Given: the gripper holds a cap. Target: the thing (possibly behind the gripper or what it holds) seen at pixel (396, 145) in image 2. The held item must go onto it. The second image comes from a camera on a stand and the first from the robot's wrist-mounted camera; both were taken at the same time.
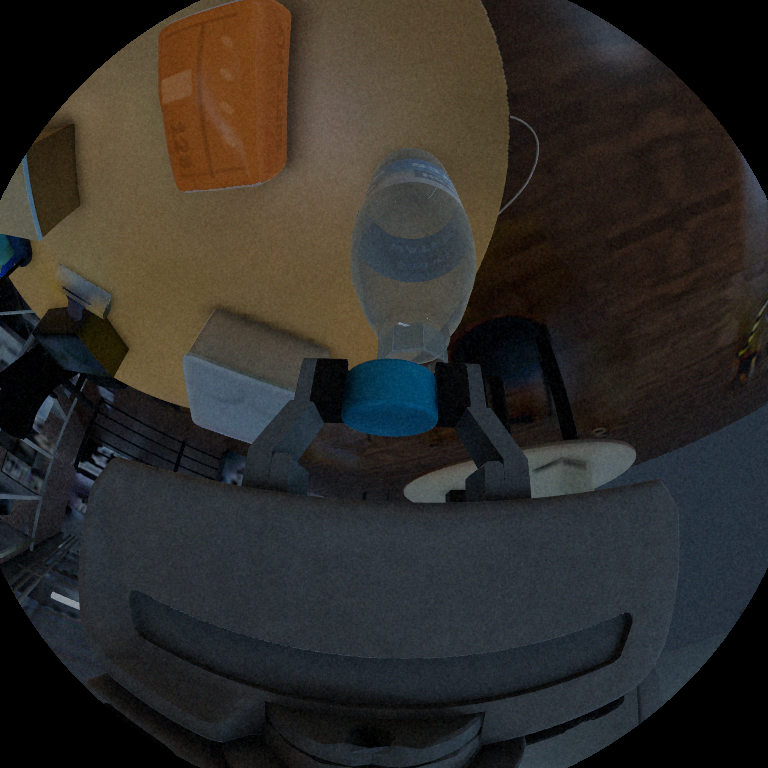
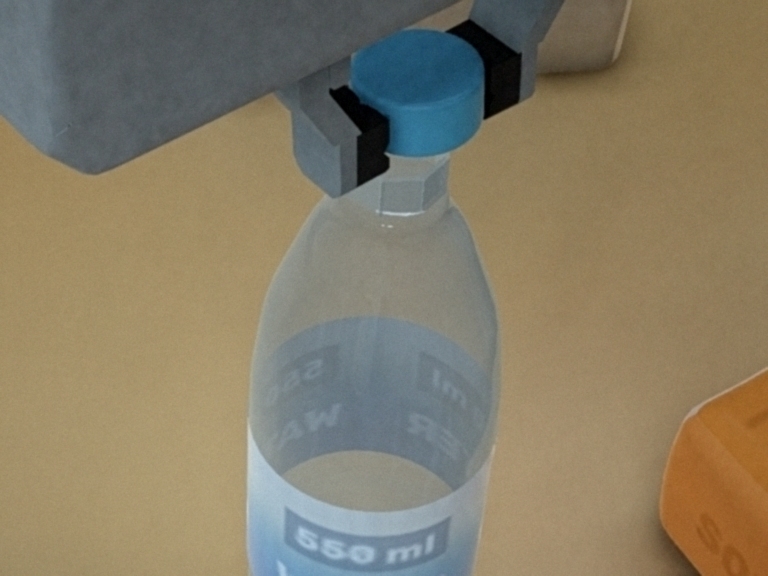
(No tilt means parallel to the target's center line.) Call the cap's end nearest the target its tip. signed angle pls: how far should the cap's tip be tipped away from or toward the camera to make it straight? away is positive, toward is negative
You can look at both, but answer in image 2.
+4°
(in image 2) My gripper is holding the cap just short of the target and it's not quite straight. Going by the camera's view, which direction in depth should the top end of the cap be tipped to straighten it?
Toward the camera
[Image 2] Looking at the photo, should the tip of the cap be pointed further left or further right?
It should be pointed further left.
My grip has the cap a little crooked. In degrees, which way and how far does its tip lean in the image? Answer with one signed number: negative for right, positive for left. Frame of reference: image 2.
-5°
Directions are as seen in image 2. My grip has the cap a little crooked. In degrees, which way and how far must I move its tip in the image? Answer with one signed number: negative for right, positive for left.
5°
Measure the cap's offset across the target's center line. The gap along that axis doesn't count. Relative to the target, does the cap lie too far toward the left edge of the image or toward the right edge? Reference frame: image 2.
It lies too far toward the right edge.
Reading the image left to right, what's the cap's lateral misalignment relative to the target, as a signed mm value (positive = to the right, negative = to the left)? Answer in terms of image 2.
+4.2 mm
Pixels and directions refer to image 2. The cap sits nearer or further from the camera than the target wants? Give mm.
Further, 6.4 mm.
